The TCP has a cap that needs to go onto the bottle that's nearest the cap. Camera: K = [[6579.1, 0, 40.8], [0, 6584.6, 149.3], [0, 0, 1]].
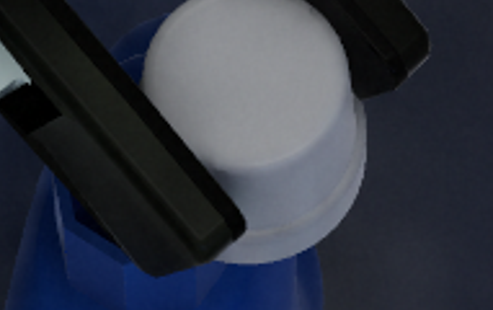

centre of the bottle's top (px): [143, 177]
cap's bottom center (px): [246, 154]
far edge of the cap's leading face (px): [242, 44]
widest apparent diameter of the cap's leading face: 237 px
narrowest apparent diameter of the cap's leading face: 220 px
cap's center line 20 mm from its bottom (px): [245, 85]
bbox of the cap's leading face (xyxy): [128, 44, 365, 265]
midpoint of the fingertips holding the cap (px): [293, 165]
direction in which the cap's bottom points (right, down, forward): [0.03, 0.36, 0.93]
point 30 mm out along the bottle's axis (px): [136, 72]
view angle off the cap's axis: 21°
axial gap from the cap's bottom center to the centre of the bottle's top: 6.8 mm
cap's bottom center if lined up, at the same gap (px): [141, 154]
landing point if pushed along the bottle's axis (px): [247, 177]
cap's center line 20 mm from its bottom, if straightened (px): [245, 83]

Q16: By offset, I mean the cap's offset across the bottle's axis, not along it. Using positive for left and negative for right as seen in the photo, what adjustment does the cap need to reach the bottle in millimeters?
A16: +11.3 mm

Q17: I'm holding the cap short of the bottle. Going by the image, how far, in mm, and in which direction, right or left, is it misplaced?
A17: 11.3 mm, right
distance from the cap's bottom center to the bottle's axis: 11.3 mm
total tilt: 0°
